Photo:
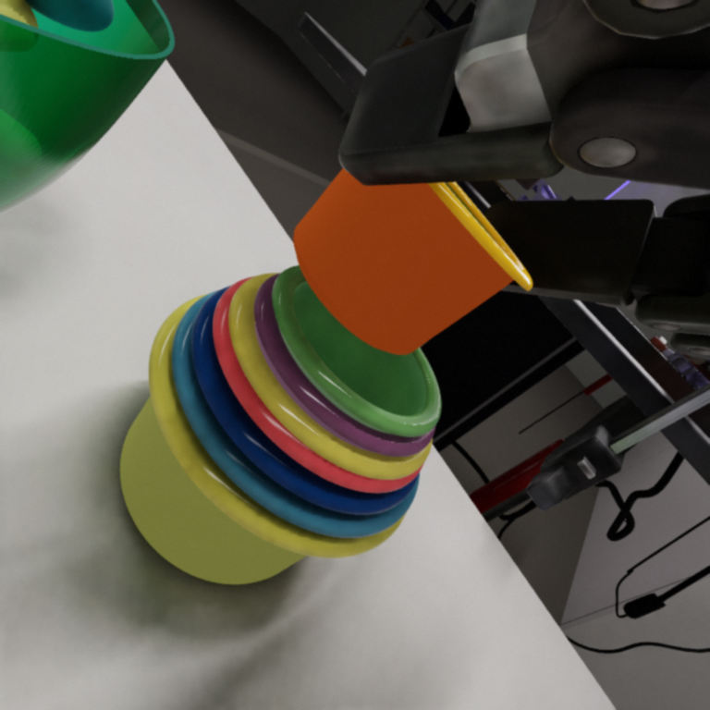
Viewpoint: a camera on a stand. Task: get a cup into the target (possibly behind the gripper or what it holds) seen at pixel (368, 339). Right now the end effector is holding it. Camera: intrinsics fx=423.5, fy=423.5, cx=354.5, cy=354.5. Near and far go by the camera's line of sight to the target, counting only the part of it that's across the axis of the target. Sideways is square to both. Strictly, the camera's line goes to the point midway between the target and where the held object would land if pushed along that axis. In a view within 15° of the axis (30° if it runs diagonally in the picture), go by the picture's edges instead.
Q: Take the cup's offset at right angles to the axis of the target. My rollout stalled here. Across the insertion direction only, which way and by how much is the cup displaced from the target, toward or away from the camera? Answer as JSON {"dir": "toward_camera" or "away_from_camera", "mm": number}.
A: {"dir": "away_from_camera", "mm": 1.1}
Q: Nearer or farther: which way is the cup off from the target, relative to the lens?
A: Farther
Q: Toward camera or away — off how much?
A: 1.1 mm away from the camera.
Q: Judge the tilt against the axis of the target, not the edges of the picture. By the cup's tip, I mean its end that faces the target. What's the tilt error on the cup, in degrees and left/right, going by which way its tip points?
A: 4° left
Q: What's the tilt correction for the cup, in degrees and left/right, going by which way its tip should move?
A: 4° right
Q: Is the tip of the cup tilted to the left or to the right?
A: The tip is tilted to the left.
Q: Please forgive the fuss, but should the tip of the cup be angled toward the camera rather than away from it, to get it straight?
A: No
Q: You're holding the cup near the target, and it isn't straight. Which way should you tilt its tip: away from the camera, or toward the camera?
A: away
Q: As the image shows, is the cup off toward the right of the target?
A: No
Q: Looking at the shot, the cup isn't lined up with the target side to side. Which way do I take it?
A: Right
